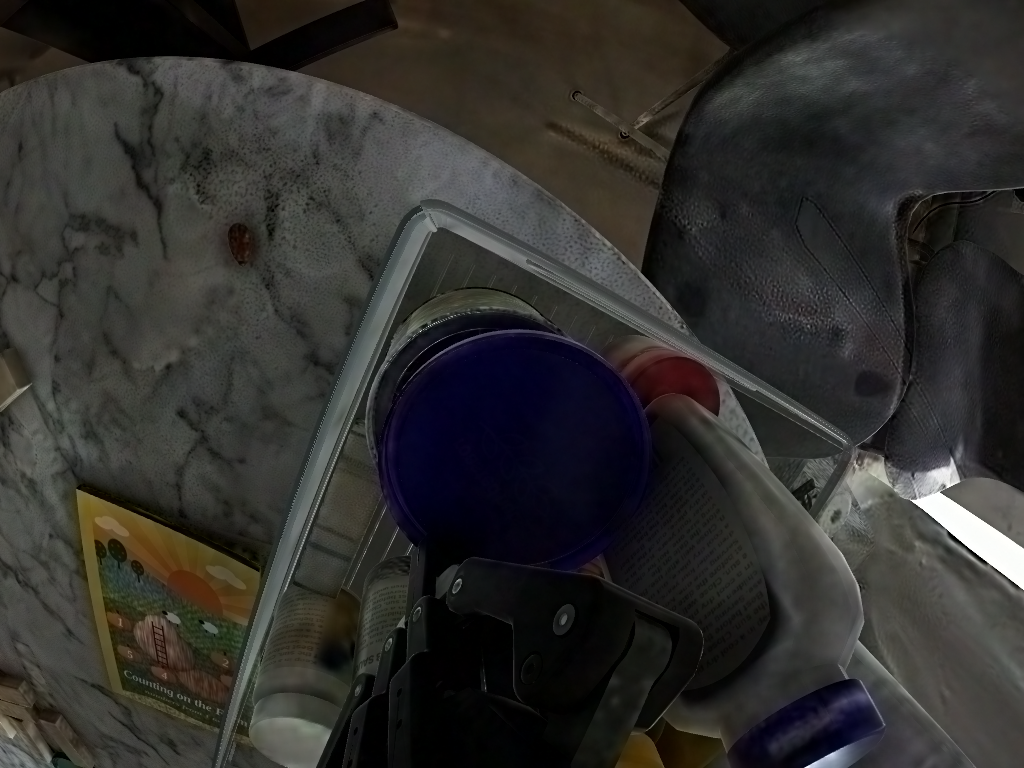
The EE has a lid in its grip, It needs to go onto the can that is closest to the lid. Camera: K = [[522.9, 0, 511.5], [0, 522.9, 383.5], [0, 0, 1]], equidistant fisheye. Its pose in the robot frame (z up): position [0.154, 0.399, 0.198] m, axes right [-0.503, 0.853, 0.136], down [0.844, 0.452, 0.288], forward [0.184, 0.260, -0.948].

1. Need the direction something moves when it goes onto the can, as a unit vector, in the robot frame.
[0.00, 0.00, -1.00]

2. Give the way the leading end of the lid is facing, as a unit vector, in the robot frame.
[0.00, 0.07, -1.00]

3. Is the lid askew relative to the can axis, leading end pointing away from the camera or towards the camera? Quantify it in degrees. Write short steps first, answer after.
If it were straight, the lid would be seen about 27° from end-on
It's seen about 24° from end-on
Its back end leans 27 - 24 = 3° towards the camera, so its leading end points away from the camera
Answer: 3° away

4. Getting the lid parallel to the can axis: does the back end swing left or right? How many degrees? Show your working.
Leading end at (515, 461)
10 mm back along its center line: (517, 474)
If it were straight, that would be at (519, 475)
The difference has a component of 1.7 px left
At about 3.28 px/mm, that's 1.7 / 3.28 = 0.5 mm
Its back end leans asin(0.5 / 10) = 3° that way, so its leading end points right
Answer: 3° right

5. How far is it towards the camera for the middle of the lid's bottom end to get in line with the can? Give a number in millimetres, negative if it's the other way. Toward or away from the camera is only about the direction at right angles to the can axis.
+6.1

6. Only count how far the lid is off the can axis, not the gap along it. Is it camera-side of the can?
No.

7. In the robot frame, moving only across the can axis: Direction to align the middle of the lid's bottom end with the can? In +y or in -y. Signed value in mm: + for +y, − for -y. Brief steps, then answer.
Move right ≈ -5.8 mm, along [-0.71, 0.71, 0.00]
Move away from the camera ≈ -6.1 mm, along [0.71, 0.71, 0.00]
y: -5.8 × 0.71 + -6.1 × 0.71 = -8.4 mm
Answer: -8.4
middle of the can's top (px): (487, 429)
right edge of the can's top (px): (604, 394)
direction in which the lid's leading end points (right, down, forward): [-0.07, -0.26, 0.96]
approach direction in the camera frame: [-0.14, -0.29, 0.95]
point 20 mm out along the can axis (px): (493, 452)
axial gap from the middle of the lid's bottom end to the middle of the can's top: 18.1 mm
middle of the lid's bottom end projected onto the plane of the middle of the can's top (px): (508, 439)
